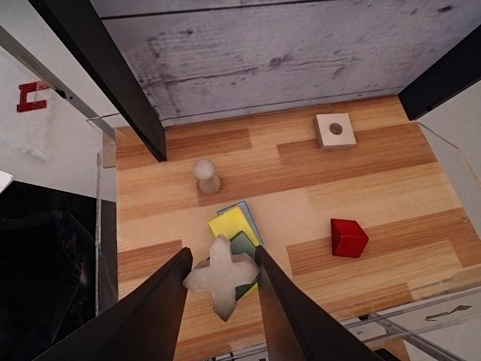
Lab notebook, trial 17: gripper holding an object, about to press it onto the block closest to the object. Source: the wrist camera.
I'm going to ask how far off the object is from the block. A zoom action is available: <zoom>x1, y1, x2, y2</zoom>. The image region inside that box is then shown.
<zoom>150, 160, 340, 350</zoom>
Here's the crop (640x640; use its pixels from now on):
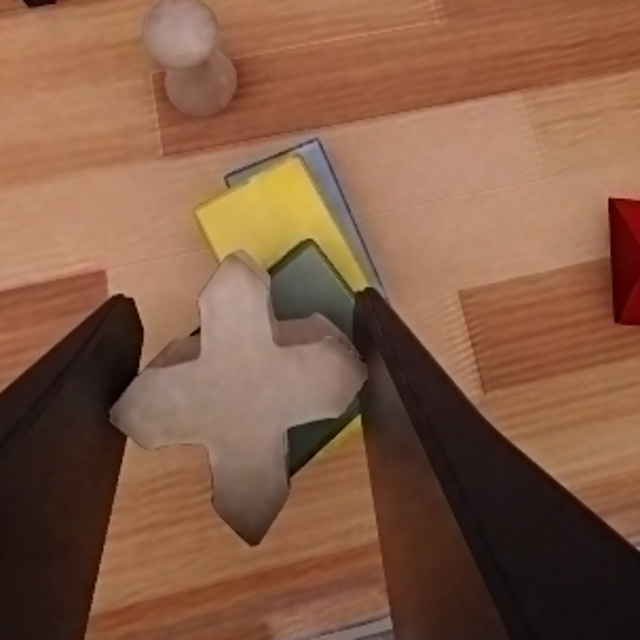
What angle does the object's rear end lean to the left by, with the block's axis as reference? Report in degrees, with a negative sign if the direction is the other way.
+1
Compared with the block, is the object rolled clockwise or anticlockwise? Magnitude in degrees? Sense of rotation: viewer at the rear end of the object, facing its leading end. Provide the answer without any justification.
Anticlockwise, 15 degrees
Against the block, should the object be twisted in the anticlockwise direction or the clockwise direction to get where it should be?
clockwise
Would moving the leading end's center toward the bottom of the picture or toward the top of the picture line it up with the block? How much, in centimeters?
Down, 0.11 cm
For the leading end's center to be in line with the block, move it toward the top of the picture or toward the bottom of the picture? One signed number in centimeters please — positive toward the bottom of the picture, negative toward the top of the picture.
+0.11
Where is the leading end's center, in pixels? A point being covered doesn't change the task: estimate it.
(249, 355)
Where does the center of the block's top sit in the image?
(297, 355)
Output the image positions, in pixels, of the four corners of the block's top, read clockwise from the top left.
(180, 342), (311, 234), (413, 367), (281, 489)
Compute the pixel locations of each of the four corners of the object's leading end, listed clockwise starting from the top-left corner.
(239, 246), (352, 336), (260, 474), (143, 375)
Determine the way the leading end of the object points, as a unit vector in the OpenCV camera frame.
[-0.04, 0.25, 0.97]
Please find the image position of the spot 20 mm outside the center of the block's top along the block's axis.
(302, 376)
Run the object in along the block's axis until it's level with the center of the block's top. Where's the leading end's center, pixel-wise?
(251, 348)
